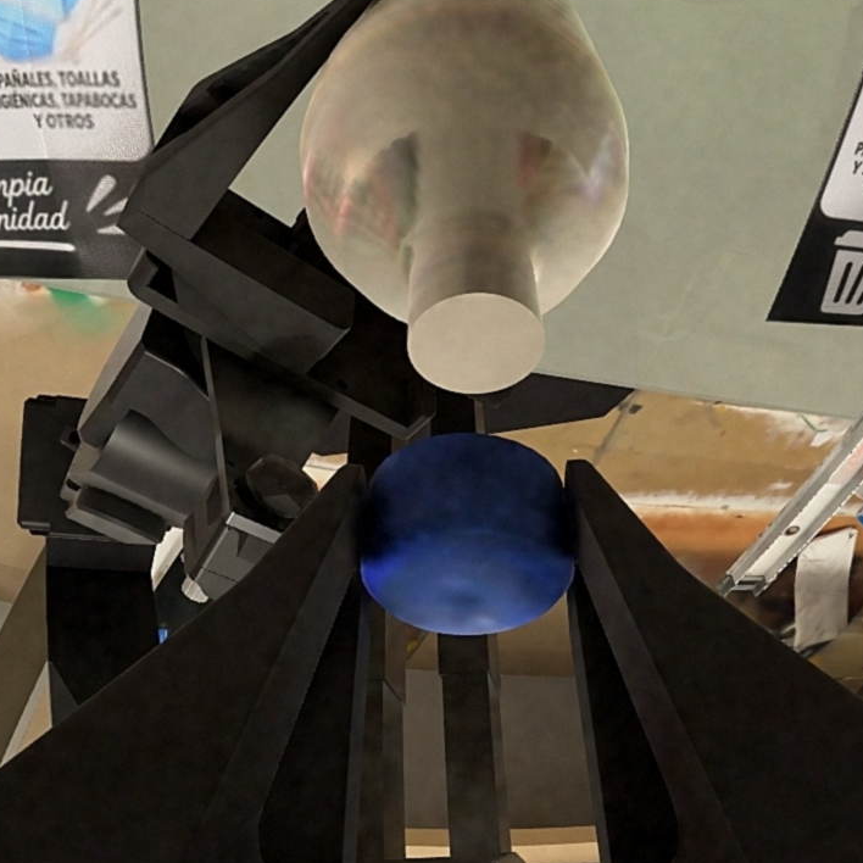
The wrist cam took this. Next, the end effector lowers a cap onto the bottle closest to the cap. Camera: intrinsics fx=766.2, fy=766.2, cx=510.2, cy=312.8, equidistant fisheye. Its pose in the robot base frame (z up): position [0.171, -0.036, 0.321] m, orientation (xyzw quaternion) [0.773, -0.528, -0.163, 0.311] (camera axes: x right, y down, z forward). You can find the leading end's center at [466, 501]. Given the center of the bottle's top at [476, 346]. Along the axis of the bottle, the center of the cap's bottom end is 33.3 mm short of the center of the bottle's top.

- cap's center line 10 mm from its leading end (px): [467, 557]
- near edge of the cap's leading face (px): [461, 432]
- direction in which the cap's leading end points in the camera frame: [-0.05, -0.59, 0.81]
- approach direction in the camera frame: [-0.08, -0.65, 0.75]
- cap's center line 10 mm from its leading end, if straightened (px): [469, 560]
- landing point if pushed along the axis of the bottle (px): [459, 343]
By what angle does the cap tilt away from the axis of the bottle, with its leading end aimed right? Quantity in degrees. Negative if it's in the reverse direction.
1
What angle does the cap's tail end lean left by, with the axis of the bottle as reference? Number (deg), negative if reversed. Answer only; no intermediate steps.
1
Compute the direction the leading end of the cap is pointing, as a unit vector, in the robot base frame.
[-0.07, -0.05, -1.00]
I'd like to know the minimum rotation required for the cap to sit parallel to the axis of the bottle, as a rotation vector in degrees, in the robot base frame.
[3, -4, 0]
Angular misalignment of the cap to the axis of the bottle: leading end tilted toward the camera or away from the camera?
away
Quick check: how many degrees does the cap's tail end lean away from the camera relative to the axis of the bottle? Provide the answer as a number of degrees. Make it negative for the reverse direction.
-5
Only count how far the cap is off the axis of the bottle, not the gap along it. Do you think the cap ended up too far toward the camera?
Yes
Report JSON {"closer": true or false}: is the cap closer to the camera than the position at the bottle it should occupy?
{"closer": true}
